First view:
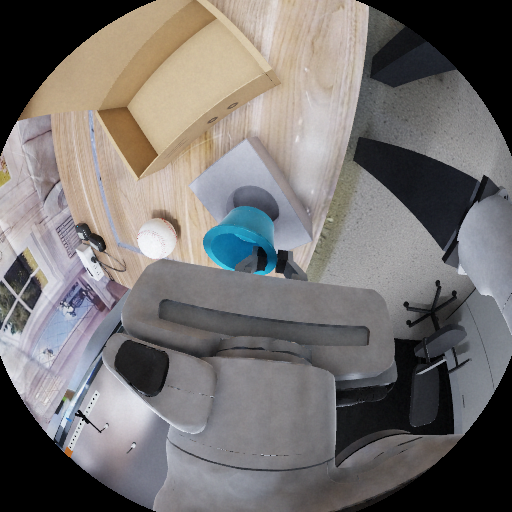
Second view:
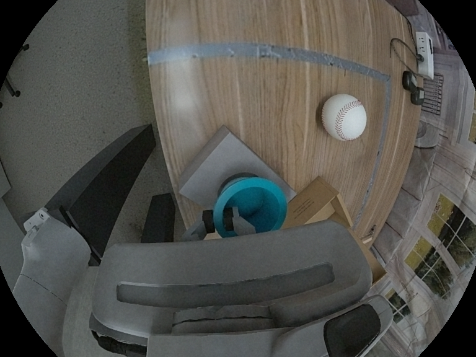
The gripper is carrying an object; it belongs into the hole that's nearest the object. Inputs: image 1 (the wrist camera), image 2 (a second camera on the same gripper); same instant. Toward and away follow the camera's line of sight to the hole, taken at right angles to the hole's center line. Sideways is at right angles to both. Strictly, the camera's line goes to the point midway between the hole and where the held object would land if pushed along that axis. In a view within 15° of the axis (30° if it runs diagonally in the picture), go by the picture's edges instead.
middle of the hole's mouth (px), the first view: x=251, y=211
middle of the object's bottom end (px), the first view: x=250, y=225
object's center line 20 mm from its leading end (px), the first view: x=245, y=238
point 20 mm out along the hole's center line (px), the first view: x=247, y=219
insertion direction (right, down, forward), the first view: [0.24, -0.61, 0.75]
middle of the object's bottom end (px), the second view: x=242, y=199
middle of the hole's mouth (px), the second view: x=241, y=194
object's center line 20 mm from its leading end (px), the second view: x=246, y=206
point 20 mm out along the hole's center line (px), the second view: x=246, y=203
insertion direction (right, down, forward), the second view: [-0.24, -0.47, 0.85]
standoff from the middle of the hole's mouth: 19.5 mm
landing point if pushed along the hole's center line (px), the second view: x=238, y=190
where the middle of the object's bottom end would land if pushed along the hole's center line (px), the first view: x=254, y=217
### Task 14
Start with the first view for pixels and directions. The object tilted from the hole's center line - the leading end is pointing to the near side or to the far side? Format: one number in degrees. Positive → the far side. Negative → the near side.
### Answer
-12
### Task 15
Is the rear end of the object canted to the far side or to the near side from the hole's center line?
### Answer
far side
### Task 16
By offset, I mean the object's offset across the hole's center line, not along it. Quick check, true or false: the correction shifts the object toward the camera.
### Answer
True
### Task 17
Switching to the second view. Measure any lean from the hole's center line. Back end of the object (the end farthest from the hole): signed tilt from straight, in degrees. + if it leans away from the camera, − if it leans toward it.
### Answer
-13°
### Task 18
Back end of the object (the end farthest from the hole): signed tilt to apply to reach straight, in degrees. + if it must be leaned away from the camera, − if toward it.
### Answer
13°
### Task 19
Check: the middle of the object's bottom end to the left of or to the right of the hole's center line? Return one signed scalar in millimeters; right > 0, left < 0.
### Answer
-1.8
